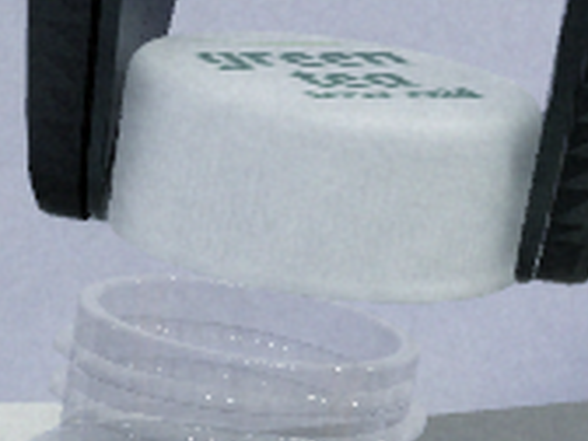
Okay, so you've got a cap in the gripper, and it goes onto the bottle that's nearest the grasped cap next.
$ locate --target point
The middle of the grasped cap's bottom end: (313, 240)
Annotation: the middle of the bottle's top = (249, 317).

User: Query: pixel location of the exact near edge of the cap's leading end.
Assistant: (306, 297)
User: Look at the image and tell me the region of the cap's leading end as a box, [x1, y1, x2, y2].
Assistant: [106, 185, 522, 304]
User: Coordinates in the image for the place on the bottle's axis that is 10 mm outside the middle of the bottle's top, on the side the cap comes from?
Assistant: (271, 180)
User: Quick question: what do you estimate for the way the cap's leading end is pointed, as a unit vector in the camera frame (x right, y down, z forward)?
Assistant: [-0.11, 0.93, 0.34]
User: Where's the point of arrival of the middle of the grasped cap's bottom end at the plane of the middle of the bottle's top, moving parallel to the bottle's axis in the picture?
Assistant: (301, 311)
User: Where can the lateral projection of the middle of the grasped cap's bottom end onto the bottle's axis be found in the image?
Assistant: (261, 245)
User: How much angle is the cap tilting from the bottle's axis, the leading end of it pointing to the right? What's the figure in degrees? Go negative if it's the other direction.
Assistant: 1
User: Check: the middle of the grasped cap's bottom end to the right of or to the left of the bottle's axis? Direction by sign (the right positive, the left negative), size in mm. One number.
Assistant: 4
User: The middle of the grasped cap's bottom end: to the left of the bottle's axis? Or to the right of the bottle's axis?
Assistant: Right
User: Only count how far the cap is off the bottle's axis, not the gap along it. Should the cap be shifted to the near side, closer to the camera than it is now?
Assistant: Yes
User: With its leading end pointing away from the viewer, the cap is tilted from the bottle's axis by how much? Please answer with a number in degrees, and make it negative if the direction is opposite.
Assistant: 4
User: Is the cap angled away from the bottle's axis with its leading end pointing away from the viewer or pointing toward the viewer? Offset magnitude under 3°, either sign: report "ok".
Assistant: Away
